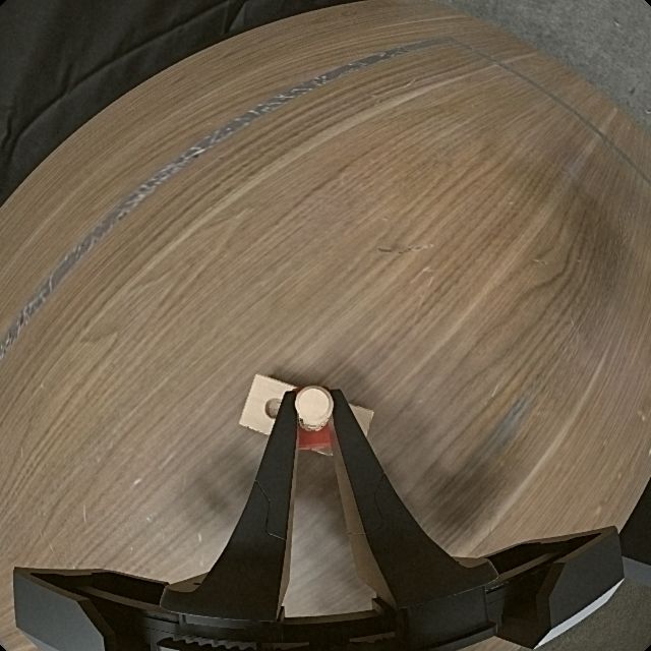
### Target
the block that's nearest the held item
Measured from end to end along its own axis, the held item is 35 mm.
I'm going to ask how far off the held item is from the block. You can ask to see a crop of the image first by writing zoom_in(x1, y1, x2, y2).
zoom_in(200, 340, 430, 570)
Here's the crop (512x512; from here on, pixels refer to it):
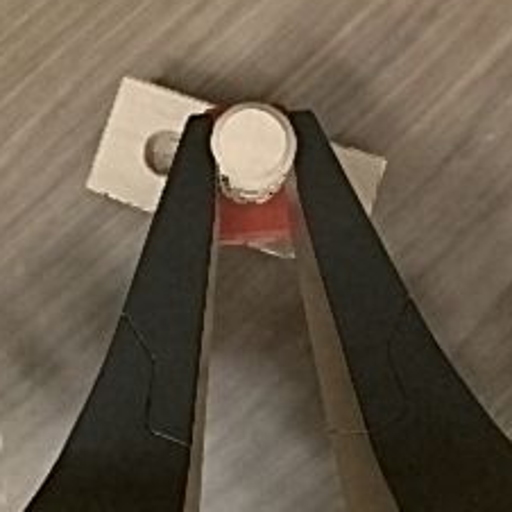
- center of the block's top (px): (232, 176)
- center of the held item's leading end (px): (247, 181)

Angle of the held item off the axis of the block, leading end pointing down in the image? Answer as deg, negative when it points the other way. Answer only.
+10
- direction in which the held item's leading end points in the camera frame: [-0.07, 0.46, 0.88]
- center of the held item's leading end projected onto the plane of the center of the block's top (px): (252, 181)

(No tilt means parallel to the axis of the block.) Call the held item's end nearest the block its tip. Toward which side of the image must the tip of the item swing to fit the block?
Right

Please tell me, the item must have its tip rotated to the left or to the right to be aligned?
To the right.

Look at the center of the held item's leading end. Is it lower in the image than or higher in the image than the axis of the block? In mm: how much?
1.0 mm lower
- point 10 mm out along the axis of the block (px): (227, 176)
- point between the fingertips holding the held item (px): (242, 124)
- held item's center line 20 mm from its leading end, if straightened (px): (237, 182)
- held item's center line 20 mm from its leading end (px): (251, 160)
